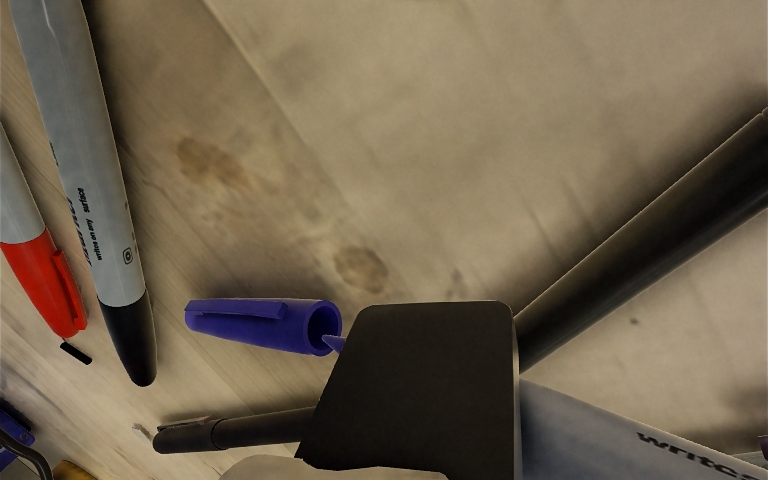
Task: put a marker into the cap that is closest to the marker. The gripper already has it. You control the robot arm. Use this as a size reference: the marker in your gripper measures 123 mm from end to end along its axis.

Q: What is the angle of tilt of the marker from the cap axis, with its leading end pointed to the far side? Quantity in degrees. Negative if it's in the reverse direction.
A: 4
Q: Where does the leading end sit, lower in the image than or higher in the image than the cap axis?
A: lower
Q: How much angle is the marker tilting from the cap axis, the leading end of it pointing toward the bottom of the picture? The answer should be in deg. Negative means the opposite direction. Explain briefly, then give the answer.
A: Leading end at [323, 337]
30 mm back along its center line: [464, 401]
If it were straight, that would be at [478, 355]
The difference has a component of 46.6 px toward the bottom of the picture
At about 7.63 px/mm, that's 46.6 / 7.63 = 6.1 mm
Its rear end leans asin(6.1 / 30) = 12° that way, so its leading end points toward the top of the picture
=> -12
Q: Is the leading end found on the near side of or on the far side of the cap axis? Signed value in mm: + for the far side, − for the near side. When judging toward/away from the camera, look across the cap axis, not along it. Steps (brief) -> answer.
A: Leading end at [323, 337], cap at [323, 328]
Gap along the axis ≈ 9.3 mm
Pushed straight in, it lands at [288, 333]
Its miss has a component of 33.5 px to the near side
Scale that way ≈ 3.58 px/mm
Offset = 33.5 / 3.58 = 9.4 mm
=> -9.4
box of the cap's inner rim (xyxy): [307, 305, 338, 350]
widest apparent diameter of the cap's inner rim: 45 px
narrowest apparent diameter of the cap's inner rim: 30 px
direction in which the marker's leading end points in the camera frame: [-0.73, -0.13, 0.67]
